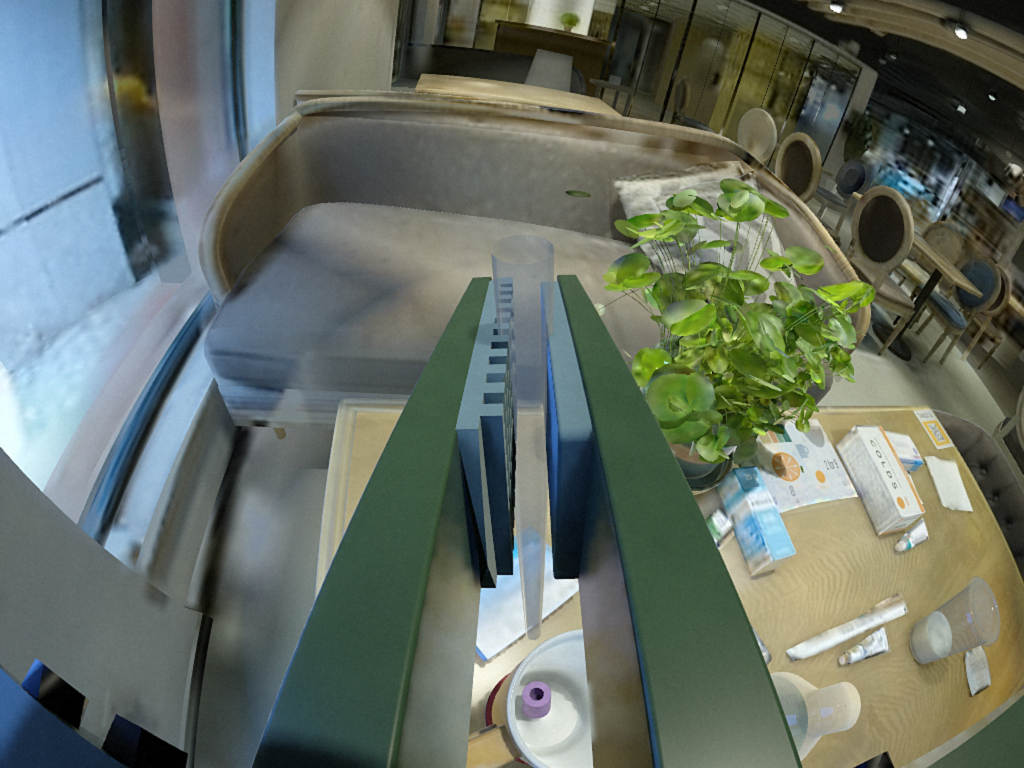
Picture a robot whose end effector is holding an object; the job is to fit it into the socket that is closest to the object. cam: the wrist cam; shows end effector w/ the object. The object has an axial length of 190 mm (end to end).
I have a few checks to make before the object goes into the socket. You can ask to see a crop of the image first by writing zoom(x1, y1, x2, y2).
zoom(460, 570, 630, 740)
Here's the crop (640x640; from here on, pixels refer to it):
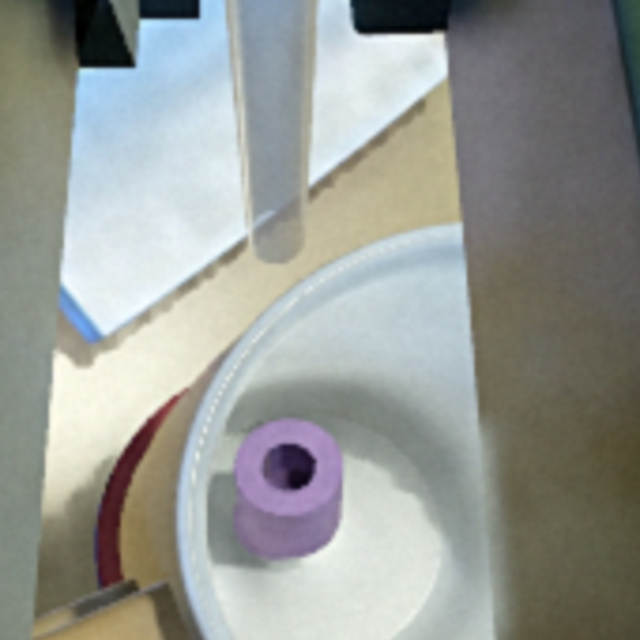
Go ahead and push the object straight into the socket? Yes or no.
No. Swing the object's rear end 11.6° farther from the camera, pivoting on its leading end. Then guide it straight in.
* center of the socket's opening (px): [288, 466]
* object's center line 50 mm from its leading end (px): [274, 135]
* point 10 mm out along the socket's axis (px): [287, 452]
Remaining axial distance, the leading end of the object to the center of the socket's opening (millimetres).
Can't tell exactly from this far: probably 84 to 117 mm. A closer look would settle it.
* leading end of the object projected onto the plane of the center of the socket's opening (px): [289, 466]
